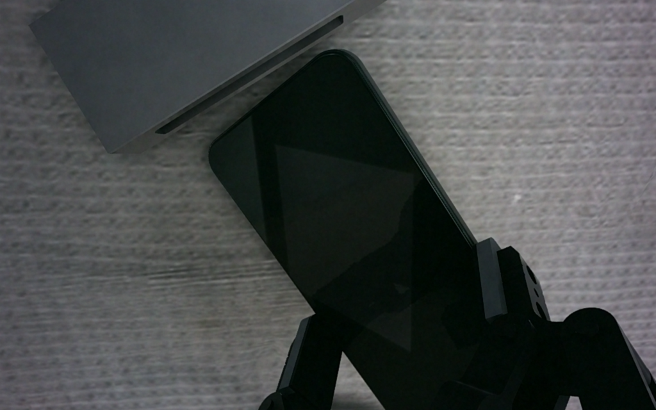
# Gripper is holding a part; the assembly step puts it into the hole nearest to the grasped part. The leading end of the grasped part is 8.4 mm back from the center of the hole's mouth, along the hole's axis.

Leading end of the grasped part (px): (264, 99)
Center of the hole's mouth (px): (248, 77)
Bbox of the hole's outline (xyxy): [152, 13, 343, 134]
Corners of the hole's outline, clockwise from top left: (152, 132), (343, 13), (343, 23), (165, 134)
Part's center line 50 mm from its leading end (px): (339, 208)
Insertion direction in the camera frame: [-0.50, -0.86, -0.07]
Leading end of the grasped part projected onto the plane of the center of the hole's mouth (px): (252, 79)
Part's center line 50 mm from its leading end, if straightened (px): (331, 214)
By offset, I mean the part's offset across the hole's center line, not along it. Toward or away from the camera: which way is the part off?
Away from the camera
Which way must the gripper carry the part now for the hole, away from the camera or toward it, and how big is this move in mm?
Toward the camera, 4.9 mm.
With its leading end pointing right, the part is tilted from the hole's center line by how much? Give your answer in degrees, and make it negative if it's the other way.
-5
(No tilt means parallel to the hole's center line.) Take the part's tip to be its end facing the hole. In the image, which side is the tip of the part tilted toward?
Left
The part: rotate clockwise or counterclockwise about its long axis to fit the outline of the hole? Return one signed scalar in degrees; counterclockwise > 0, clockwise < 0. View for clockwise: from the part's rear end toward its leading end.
-22
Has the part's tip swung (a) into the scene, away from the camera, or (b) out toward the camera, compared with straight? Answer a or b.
b
